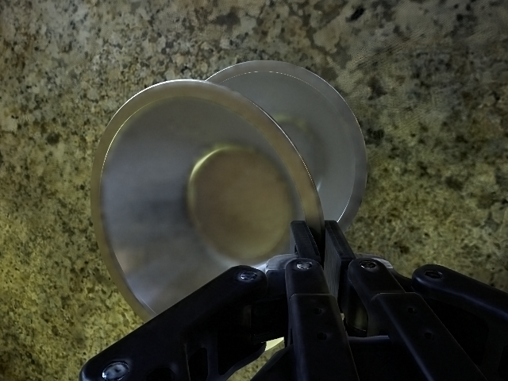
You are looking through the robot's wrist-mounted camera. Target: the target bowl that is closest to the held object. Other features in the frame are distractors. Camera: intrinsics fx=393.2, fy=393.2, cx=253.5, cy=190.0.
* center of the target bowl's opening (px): (258, 168)
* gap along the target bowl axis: 34.3 mm

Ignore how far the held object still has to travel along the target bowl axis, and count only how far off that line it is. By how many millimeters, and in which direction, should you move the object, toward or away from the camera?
9.2 mm toward the camera
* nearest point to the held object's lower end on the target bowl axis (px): (241, 172)
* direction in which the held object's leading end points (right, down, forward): [0.48, -0.19, 0.85]
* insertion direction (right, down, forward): [0.30, -0.13, 0.95]
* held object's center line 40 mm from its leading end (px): (197, 222)
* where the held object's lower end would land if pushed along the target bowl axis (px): (255, 197)

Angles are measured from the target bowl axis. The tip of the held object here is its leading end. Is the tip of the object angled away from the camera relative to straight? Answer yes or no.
no

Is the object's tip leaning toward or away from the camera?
It's leaning toward the camera.
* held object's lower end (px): (238, 205)
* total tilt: 13 deg
